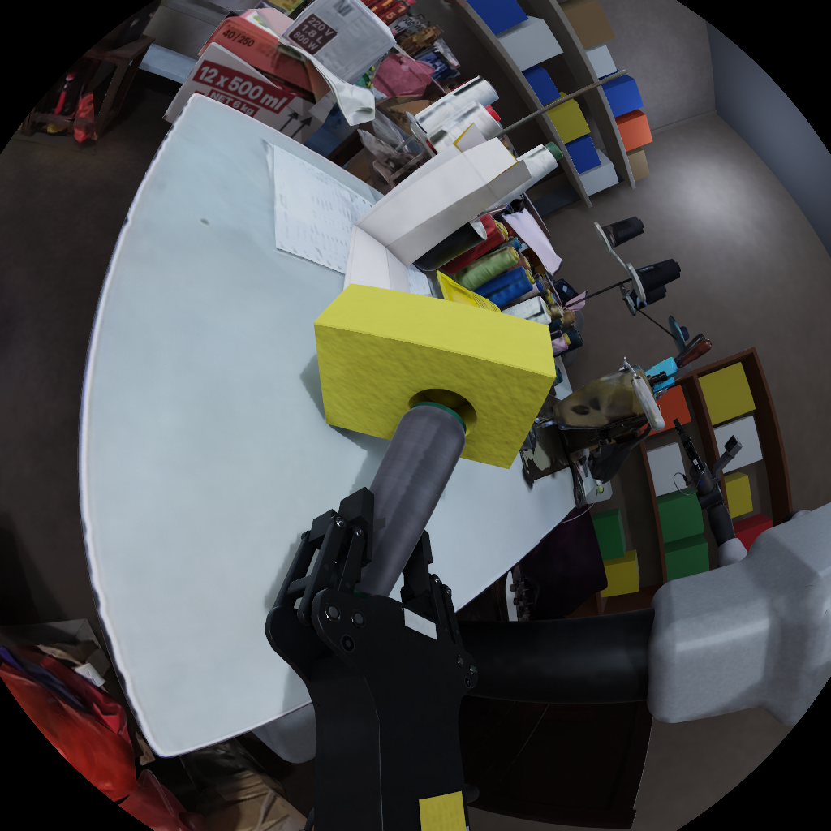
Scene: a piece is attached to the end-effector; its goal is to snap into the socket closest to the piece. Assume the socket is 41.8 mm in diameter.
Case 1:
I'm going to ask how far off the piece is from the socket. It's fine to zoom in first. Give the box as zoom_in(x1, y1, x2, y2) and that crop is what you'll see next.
zoom_in(270, 320, 610, 660)
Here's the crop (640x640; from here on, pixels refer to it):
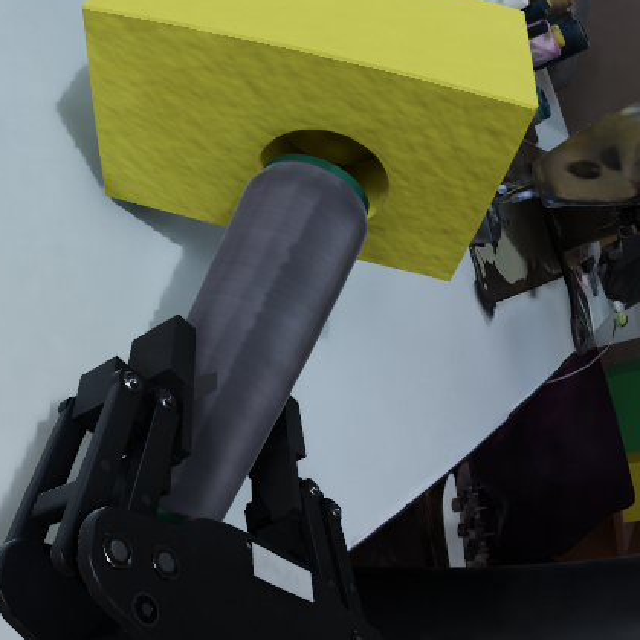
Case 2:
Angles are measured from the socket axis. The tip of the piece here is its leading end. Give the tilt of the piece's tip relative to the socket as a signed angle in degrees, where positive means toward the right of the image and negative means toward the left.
+8°
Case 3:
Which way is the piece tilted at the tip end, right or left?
Right
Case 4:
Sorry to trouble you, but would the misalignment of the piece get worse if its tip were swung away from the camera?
No
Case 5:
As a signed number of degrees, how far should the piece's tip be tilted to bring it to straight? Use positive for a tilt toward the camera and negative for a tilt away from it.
-7°
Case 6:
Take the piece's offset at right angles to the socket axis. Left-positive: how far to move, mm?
-1 mm
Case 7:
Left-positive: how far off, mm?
1 mm
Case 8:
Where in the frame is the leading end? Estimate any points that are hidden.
[314, 193]
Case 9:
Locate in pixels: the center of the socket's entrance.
[322, 181]
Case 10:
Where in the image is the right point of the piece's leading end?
[367, 214]
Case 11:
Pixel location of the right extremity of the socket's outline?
[387, 198]
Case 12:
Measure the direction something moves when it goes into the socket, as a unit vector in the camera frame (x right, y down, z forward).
[0.23, -0.70, 0.68]
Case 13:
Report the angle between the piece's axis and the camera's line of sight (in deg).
55
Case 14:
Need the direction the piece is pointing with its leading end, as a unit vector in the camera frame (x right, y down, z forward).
[0.38, -0.73, 0.56]
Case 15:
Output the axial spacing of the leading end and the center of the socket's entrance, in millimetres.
6
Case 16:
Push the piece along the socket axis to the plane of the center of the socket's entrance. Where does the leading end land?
[318, 179]
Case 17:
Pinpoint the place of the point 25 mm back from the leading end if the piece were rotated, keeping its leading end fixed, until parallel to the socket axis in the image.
[297, 257]
